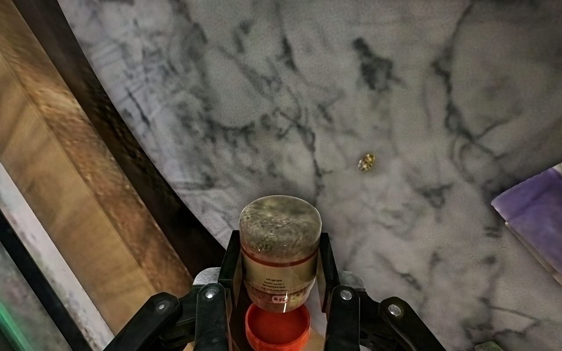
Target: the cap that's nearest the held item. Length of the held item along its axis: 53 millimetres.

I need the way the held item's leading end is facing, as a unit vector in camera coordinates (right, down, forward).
[-0.03, 0.92, 0.39]

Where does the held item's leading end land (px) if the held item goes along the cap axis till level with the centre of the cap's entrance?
(278, 319)

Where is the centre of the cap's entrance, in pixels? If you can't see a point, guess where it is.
(277, 316)

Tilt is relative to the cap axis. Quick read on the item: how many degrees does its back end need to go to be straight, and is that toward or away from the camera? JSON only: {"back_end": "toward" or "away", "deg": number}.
{"back_end": "away", "deg": 7.4}

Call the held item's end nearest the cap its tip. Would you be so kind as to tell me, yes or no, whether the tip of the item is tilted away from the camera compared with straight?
Yes

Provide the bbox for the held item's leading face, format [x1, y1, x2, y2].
[246, 261, 309, 312]

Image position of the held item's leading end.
(278, 284)

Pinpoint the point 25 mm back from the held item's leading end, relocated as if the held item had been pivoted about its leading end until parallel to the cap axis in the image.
(278, 248)

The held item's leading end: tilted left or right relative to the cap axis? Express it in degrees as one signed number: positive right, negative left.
-1.1

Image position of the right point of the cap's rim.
(308, 316)

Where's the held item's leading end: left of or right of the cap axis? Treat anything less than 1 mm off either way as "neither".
neither

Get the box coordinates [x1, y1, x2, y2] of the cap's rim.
[247, 294, 308, 344]
